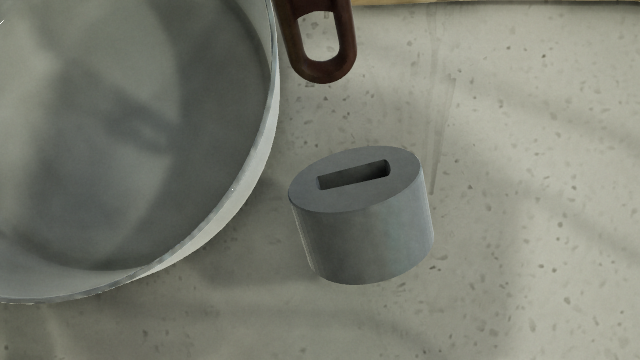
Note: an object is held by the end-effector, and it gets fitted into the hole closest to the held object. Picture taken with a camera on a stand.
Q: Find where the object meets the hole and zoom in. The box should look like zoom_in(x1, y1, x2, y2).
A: zoom_in(170, 0, 510, 340)
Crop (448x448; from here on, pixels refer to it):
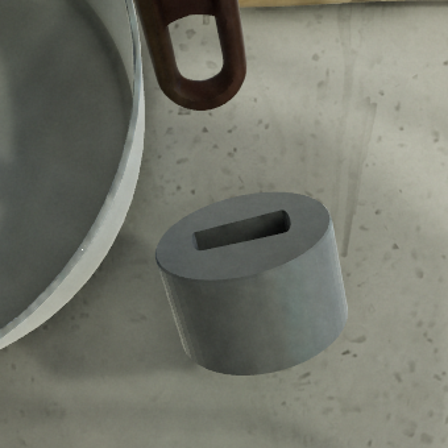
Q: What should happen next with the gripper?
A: Tilt the object's rear end 18° away from the camera, pivoting on its leading end. Move the object 2.3 mm away from the camera. Then guide it straight in.
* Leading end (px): [209, 105]
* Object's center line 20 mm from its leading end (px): [193, 26]
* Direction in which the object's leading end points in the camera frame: [0.18, 0.70, 0.69]
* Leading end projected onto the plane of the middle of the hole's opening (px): [241, 235]
